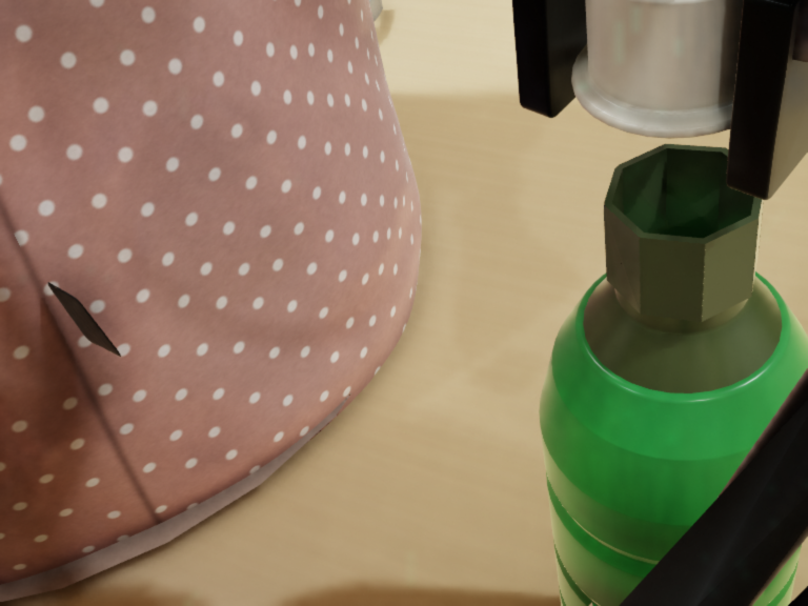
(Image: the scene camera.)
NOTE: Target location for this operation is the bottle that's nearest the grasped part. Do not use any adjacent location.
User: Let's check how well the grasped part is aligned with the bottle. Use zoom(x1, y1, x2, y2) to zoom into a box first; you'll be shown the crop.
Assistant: zoom(368, 0, 808, 440)
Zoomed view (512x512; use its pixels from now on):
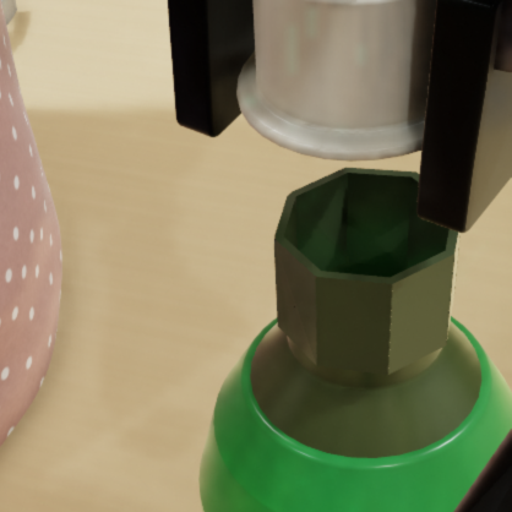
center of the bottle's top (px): (369, 221)
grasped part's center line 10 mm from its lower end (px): (362, 27)
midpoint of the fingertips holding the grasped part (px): (347, 143)
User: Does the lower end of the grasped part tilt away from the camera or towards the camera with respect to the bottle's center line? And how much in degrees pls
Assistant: away, 0.6°
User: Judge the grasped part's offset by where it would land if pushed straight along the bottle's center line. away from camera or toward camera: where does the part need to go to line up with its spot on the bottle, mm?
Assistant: toward camera, 4 mm
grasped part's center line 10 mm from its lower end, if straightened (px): (362, 27)
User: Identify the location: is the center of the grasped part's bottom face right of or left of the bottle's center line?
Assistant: left
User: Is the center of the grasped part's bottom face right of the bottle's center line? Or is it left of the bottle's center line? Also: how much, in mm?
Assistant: left, 2 mm
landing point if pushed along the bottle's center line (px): (358, 206)
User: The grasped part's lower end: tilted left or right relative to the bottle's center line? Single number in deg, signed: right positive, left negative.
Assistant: 0.0
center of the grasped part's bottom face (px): (361, 87)
